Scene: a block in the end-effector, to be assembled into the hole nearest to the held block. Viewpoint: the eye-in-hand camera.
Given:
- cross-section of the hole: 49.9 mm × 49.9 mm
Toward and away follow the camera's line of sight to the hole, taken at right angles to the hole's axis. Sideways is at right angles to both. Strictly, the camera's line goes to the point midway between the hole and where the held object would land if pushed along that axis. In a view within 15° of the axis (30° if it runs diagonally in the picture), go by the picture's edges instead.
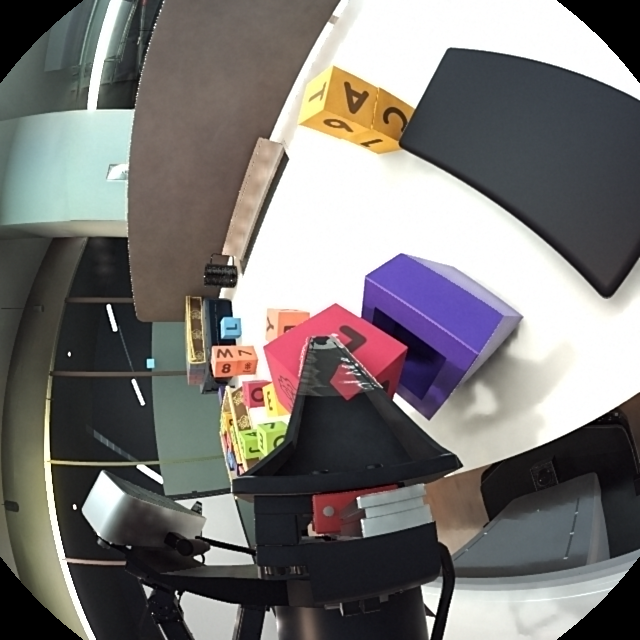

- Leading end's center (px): x=365, y=354
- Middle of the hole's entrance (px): x=400, y=357
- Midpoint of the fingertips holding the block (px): x=321, y=367
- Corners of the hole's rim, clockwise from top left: x=374, y=306, x=447, y=358, x=421, y=400, x=366, y=355
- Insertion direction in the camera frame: [0.75, -0.51, 0.42]
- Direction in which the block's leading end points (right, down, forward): [0.74, -0.46, 0.48]
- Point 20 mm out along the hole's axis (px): x=379, y=377
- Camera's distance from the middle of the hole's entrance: 16.8 cm
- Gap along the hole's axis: 17.2 mm
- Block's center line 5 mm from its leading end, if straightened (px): x=359, y=359
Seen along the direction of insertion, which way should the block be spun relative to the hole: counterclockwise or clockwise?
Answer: It should be spun clockwise.
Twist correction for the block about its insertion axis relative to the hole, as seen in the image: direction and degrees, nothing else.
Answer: clockwise 6°
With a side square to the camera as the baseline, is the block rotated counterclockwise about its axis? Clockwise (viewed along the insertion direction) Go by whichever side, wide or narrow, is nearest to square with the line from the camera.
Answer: Yes
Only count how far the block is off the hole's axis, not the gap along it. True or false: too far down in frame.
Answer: False
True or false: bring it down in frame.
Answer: True
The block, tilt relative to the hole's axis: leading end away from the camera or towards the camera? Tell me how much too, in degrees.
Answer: Away, 5 degrees
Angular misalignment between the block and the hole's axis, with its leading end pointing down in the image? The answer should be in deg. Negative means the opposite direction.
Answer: 1
